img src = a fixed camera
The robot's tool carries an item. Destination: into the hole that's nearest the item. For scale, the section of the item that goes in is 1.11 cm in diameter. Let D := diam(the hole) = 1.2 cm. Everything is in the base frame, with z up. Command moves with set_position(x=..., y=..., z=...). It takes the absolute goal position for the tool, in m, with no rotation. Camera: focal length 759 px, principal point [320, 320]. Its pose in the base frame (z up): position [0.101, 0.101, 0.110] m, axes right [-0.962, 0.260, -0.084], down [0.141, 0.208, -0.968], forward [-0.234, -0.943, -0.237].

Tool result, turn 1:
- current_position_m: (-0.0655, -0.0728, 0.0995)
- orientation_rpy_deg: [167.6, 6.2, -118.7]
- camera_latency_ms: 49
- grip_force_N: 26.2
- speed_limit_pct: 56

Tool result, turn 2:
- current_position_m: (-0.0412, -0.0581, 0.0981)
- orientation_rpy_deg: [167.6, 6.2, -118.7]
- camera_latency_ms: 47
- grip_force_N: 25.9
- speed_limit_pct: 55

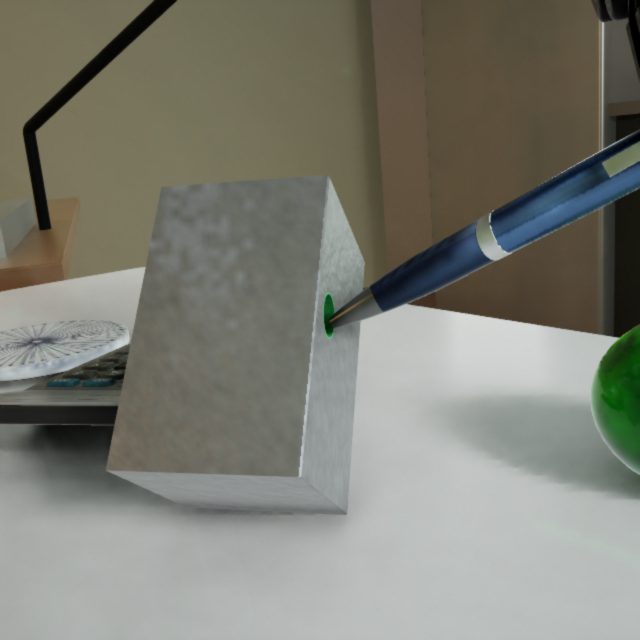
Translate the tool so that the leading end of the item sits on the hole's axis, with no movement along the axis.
set_position(x=-0.0419, y=-0.0594, z=0.0999)

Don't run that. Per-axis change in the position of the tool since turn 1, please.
(0.0243, 0.0147, -0.0014)

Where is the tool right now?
(-0.0412, -0.0581, 0.0981)

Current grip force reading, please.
25.9 N
